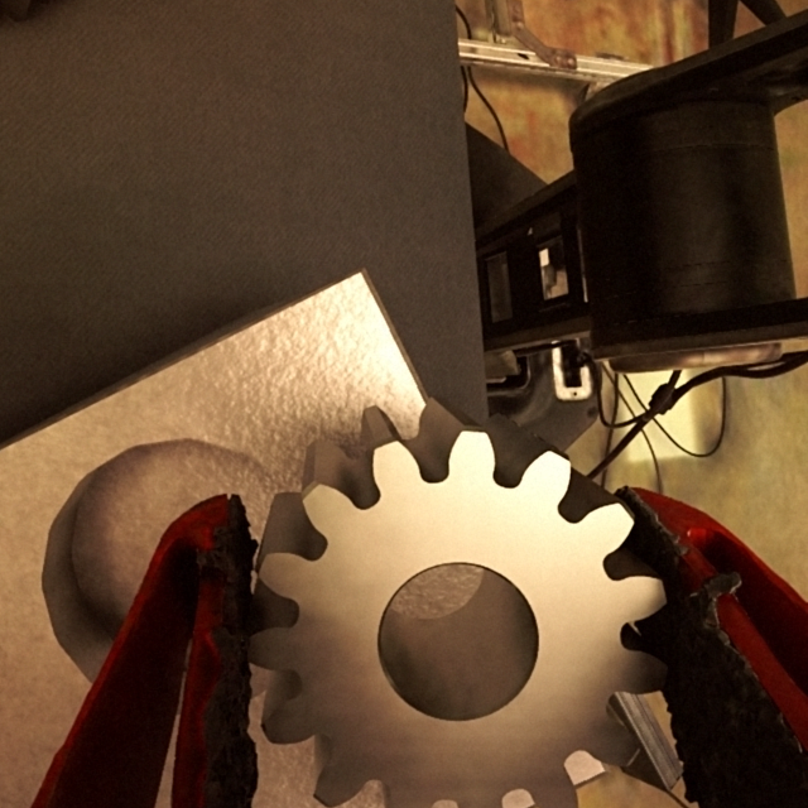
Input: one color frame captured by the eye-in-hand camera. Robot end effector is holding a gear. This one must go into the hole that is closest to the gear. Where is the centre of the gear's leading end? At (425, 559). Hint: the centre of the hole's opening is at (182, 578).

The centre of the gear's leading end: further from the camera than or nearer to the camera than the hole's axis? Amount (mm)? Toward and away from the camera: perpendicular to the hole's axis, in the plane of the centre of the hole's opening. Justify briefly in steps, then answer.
Leading end at (425, 559), hole at (182, 578)
Gap along the axis ≈ 25.4 mm
Pushed straight in, it lands at (406, 509)
Its miss has a component of 102.0 px nearer to the camera
Scale that way ≈ 6.16 px/mm
Offset = 102.0 / 6.16 = 16.6 mm
Answer: 16.6 mm nearer
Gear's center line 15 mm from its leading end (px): (442, 602)
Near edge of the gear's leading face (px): (450, 397)
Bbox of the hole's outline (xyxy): [43, 439, 321, 715]
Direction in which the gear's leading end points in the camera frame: [0.00, -0.04, 1.00]
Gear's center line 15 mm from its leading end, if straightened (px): (441, 602)
